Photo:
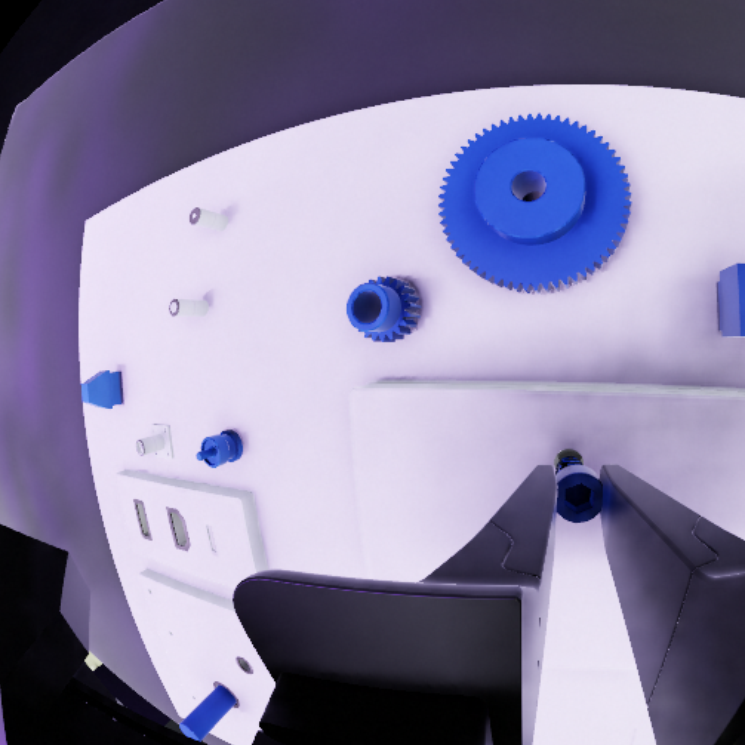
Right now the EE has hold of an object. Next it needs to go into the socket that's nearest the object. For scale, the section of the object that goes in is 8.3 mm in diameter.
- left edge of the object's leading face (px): [555, 467]
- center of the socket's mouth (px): [568, 463]
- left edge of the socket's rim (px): [554, 461]
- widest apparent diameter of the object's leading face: 28 px
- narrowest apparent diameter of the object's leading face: 26 px

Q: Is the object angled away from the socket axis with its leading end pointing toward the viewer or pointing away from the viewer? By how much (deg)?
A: 2 degrees away

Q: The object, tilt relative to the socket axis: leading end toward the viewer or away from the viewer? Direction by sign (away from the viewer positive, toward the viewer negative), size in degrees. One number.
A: 2

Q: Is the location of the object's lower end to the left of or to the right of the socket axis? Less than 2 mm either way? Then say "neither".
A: neither
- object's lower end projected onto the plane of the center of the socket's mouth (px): [570, 463]
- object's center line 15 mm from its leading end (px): [573, 483]

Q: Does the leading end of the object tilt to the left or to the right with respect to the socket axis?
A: left
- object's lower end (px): [569, 468]
